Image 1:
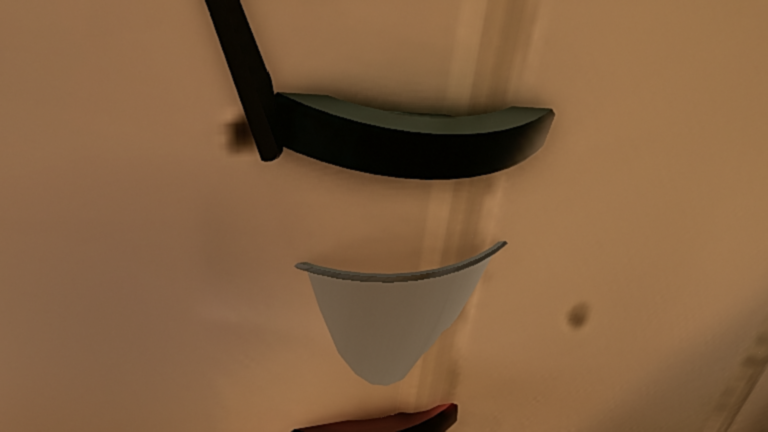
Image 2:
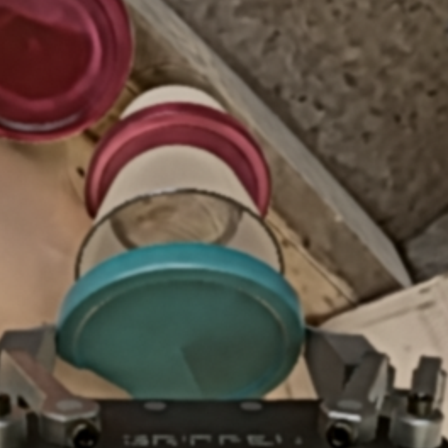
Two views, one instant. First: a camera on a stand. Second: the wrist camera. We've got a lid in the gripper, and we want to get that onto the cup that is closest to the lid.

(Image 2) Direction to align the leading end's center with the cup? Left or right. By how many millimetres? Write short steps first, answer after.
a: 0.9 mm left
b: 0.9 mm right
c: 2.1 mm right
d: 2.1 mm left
Leading end at [179, 333], cup at [180, 281]
Gap along the axis ≈ 28.8 mm
Pushed straight on, it lands at [177, 280]
Its miss has a component of 2.6 px left
Scale that way ≈ 2.77 px/mm
Offset = 2.6 / 2.77 = 0.9 mm
Answer: b
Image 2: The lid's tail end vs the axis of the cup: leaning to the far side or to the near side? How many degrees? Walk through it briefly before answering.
If it were straight, the lid would be seen about 42° from end-on
It's seen about 50° from end-on
Its tail end leans 50 - 42 = 8° to the far side, so its leading end points to the near side
Answer: Far side, 8 degrees
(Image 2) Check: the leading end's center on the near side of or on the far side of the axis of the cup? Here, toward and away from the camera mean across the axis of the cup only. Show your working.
Image 2: leading end at [179, 333], cup at [180, 281]
Image 1: leading end at [374, 57], cup at [369, 169]
Let g be the gap along the axis, d the offset away from image 2's camera, and s the offset to the right in image 2
s ≈ -0.9 mm
In image 2 it looks 16.8 mm out along the axis: 0.61 g + 0.79 d = 16.8
In image 1 it looks 23.7 mm out along the axis: 0.84 g - 0.22 d + 0.5 s = 23.7
Solving: g = 28.5 mm, d = -0.8 mm
Answer: Near side
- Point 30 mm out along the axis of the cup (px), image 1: [380, 50]
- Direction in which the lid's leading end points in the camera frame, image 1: [-0.22, 0.73, 0.64]
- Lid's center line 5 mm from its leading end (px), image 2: [180, 345]
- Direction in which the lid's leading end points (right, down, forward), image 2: [0.00, -0.67, 0.75]
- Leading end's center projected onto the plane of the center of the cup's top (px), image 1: [365, 169]
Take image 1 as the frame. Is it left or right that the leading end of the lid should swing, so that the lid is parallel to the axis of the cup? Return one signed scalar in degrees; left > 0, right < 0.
-8
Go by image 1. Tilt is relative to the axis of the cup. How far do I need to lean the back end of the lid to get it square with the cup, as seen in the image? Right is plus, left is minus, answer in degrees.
-8°
